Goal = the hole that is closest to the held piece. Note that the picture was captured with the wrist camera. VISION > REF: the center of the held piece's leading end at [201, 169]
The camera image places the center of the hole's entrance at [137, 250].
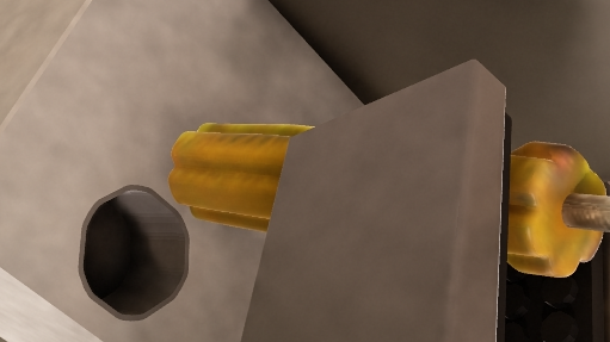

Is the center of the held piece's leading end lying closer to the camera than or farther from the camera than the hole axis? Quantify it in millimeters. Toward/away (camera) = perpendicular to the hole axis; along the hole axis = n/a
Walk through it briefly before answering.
Leading end at [201, 169], hole at [137, 250]
Gap along the axis ≈ 19.3 mm
Pushed straight in, it lands at [118, 172]
Its miss has a component of 19.9 px closer to the camera
Scale that way ≈ 5.92 px/mm
Offset = 19.9 / 5.92 = 3.4 mm
Answer: closer, 3.4 mm
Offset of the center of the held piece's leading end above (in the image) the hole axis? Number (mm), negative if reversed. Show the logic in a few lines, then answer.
Leading end at [201, 169], hole at [137, 250]
Gap along the axis ≈ 19.3 mm
Pushed straight in, it lands at [118, 172]
Its miss has a component of 77.6 px up in the image
Scale that way ≈ 7.03 px/mm
Offset = 77.6 / 7.03 = 11.0 mm
Answer: 11.0
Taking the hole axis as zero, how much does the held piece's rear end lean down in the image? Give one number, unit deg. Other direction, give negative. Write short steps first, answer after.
Leading end at [201, 169]
50 mm back along its center line: [502, 199]
If it were straight, that would be at [530, 155]
The difference has a component of 45.1 px down in the image
At about 10.87 px/mm, that's 45.1 / 10.87 = 4.1 mm
Its rear end leans asin(4.1 / 50) = 5° that way, so its leading end points up in the image
Answer: 5
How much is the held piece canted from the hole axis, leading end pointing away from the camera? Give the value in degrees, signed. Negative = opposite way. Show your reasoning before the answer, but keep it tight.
If it were straight, the held piece would be seen about 38° from end-on
It's seen about 33° from end-on
Its rear end leans 38 - 33 = 5° closer to the camera, so its leading end points farther from the camera
Answer: 5
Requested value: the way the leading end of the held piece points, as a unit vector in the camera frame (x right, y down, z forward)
[-0.61, -0.04, 0.79]
